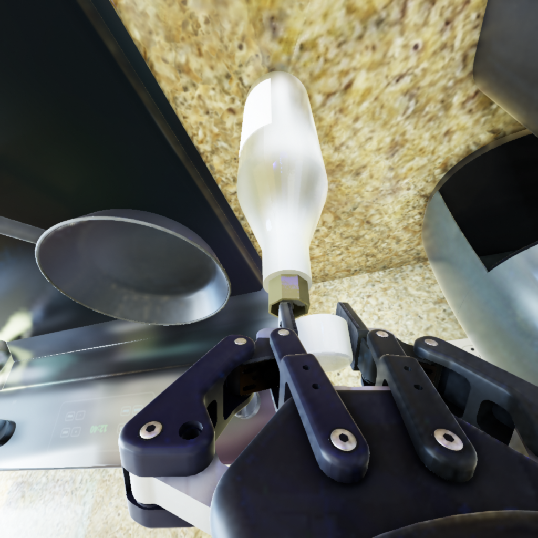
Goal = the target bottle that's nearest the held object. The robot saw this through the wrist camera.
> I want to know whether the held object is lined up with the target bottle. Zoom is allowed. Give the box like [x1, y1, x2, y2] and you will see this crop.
[190, 250, 370, 430]
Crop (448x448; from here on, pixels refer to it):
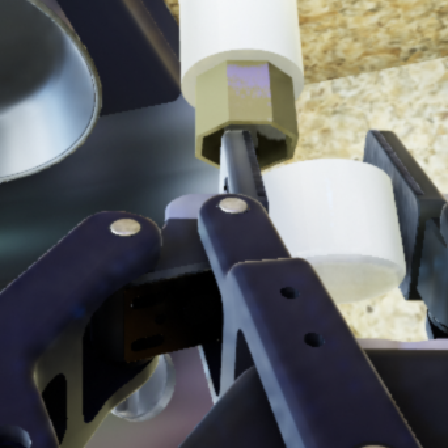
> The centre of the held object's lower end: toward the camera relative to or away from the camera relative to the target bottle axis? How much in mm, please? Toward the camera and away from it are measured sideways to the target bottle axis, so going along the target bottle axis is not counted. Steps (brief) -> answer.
Leading end at (319, 192), target bottle at (246, 147)
Gap along the axis ≈ 13.9 mm
Pushed straight on, it lands at (312, 136)
Its miss has a component of 5.5 px toward the camera
Scale that way ≈ 2.17 px/mm
Offset = 5.5 / 2.17 = 2.5 mm
=> Toward, 2.5 mm
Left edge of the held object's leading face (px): (248, 197)
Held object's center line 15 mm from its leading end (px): (327, 260)
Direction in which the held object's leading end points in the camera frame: [-0.01, -0.80, 0.61]
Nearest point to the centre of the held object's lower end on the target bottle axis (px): (249, 202)
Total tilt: 1 degree
